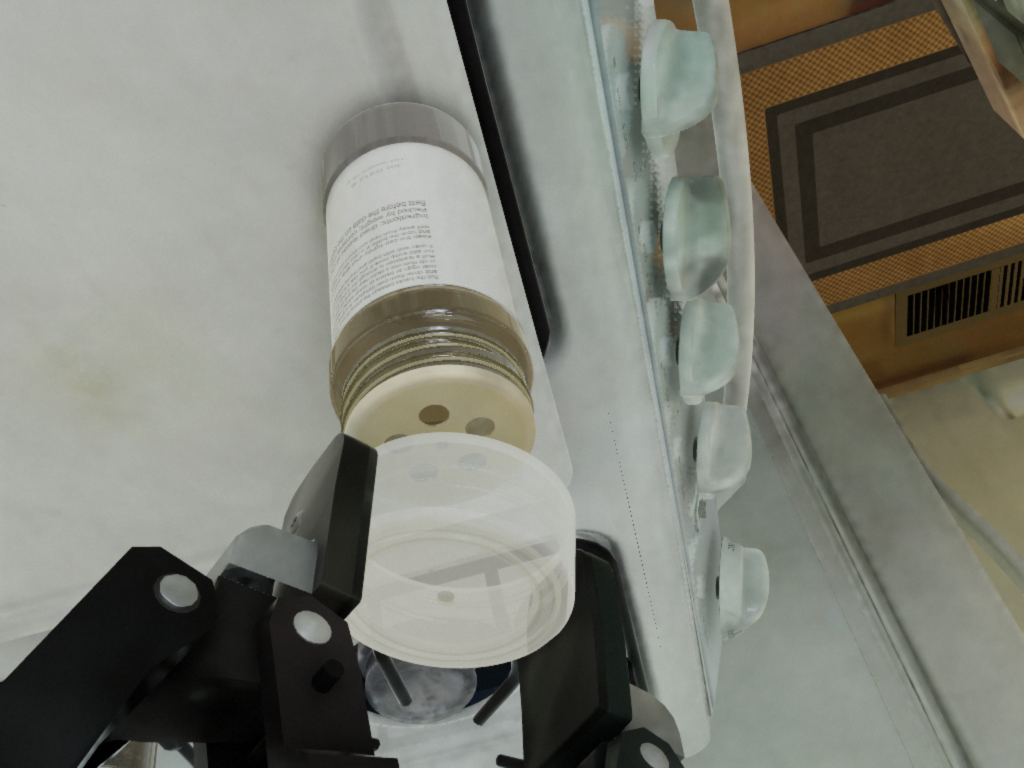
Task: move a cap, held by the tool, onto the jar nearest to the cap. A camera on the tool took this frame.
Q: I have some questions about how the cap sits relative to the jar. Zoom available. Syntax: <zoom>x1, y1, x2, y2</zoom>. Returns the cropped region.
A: <zoom>190, 170, 690, 670</zoom>
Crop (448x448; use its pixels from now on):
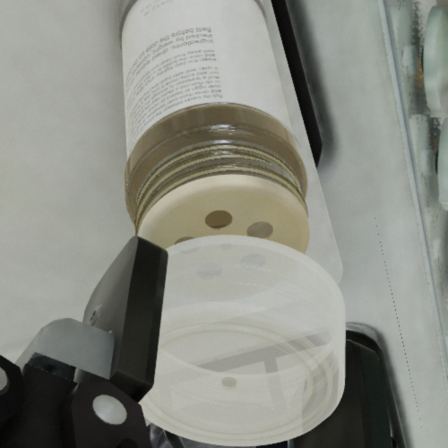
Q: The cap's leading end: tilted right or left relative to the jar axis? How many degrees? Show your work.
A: Leading end at (237, 311)
10 mm back along its center line: (232, 350)
If it were straight, that would be at (243, 350)
The difference has a component of 10.1 px left
At about 5.15 px/mm, that's 10.1 / 5.15 = 2.0 mm
Its back end leans asin(2.0 / 10) = 12° that way, so its leading end points right
=> Right, 12°
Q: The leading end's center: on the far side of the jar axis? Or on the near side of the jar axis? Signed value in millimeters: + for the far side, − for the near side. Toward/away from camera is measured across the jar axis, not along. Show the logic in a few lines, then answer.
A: Leading end at (237, 311), jar at (225, 247)
Gap along the axis ≈ 25.7 mm
Pushed straight on, it lands at (224, 223)
Its miss has a component of 24.1 px to the near side
Scale that way ≈ 3.11 px/mm
Offset = 24.1 / 3.11 = 7.7 mm
=> -7.7
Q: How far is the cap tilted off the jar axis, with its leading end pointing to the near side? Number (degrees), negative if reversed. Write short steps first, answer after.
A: Leading end at (237, 311)
10 mm back along its center line: (232, 350)
If it were straight, that would be at (243, 350)
The difference has a component of 0.7 px to the near side
At about 3.17 px/mm, that's 0.7 / 3.17 = 0.2 mm
Its back end leans asin(0.2 / 10) = 1° that way, so its leading end points to the far side
=> -1
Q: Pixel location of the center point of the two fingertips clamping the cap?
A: (232, 321)
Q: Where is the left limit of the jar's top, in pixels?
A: (138, 260)
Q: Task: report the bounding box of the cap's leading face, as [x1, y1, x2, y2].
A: [129, 234, 345, 377]
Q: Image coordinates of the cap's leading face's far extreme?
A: (246, 377)
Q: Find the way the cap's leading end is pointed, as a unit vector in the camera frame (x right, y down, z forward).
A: [0.05, -0.67, 0.74]
